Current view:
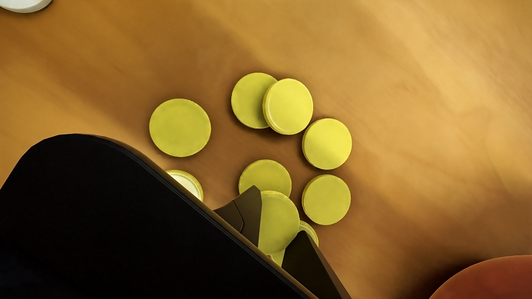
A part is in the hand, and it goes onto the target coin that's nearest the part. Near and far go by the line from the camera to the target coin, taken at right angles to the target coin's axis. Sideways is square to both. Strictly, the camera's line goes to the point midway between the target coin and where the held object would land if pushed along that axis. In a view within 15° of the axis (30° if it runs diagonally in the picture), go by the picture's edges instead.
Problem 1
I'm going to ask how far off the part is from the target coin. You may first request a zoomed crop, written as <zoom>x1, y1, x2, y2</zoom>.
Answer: <zoom>180, 110, 350, 280</zoom>
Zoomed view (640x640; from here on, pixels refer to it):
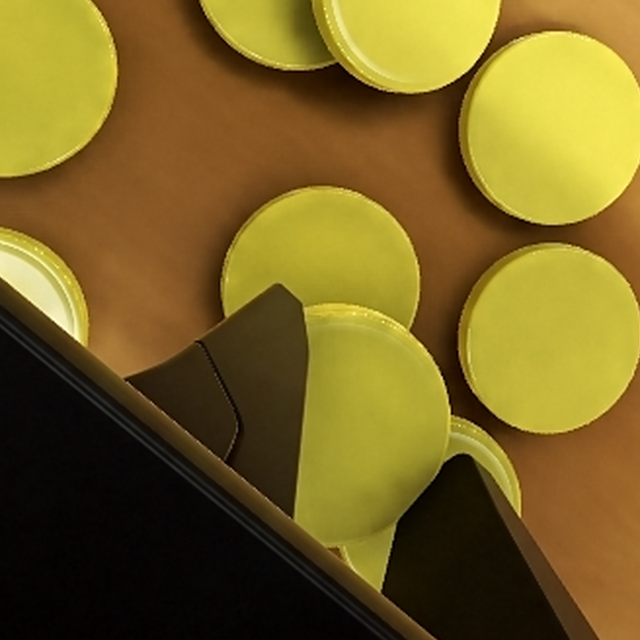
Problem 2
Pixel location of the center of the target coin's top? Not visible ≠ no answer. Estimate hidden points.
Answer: x=324, y=289
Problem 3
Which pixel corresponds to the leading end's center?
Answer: x=329, y=418
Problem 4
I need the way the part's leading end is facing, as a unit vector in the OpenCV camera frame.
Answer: [-0.18, -0.06, 0.98]
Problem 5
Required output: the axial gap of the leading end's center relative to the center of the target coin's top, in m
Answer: 0.0165 m
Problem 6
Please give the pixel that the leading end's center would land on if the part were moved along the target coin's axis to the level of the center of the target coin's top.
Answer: x=308, y=372
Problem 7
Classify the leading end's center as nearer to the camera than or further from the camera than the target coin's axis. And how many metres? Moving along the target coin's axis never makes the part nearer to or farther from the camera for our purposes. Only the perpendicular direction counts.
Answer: Further, 0.0092 m
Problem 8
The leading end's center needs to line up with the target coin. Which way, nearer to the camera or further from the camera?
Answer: Nearer
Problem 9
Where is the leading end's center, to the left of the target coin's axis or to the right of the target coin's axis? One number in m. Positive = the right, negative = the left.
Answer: -0.0076
